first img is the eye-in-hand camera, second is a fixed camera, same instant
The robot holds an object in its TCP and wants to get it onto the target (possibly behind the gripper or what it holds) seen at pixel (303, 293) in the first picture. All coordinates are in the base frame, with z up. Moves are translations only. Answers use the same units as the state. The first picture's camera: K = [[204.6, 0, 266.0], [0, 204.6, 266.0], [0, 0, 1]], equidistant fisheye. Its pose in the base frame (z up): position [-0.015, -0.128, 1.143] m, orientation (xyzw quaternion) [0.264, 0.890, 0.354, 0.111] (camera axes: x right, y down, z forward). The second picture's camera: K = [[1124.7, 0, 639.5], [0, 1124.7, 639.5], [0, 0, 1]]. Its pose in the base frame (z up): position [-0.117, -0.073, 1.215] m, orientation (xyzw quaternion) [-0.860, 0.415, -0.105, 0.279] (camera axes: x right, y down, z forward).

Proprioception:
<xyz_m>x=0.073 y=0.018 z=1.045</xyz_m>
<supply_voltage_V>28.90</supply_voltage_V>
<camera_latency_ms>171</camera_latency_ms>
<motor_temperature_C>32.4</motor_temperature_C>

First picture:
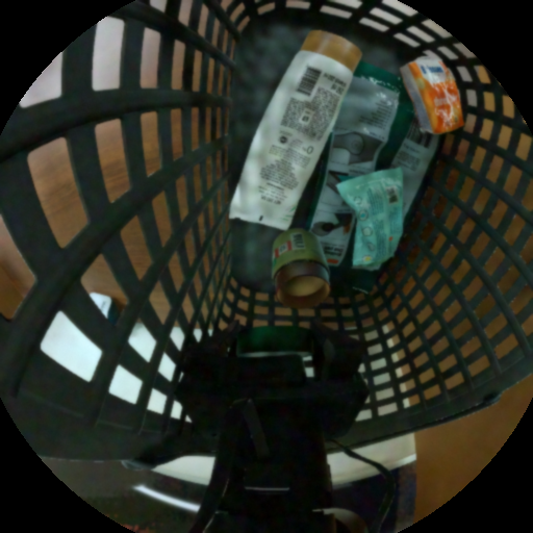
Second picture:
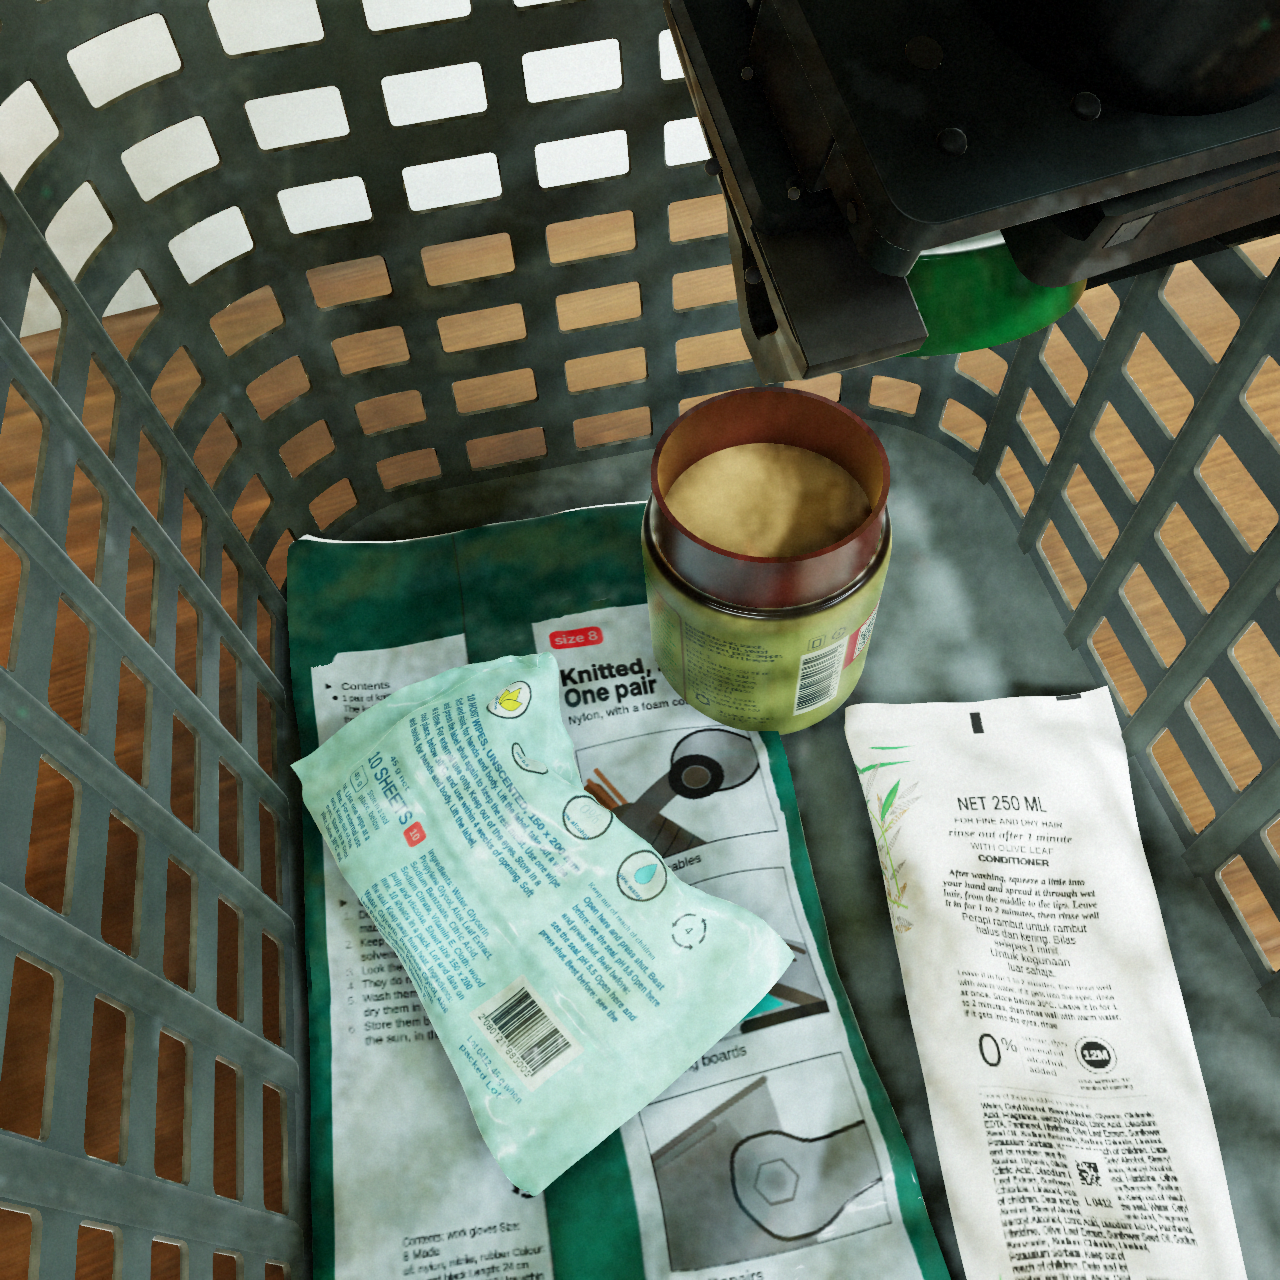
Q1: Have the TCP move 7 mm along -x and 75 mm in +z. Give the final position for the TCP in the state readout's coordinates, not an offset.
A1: x=0.066 y=0.018 z=1.120
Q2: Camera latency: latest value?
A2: 171 ms
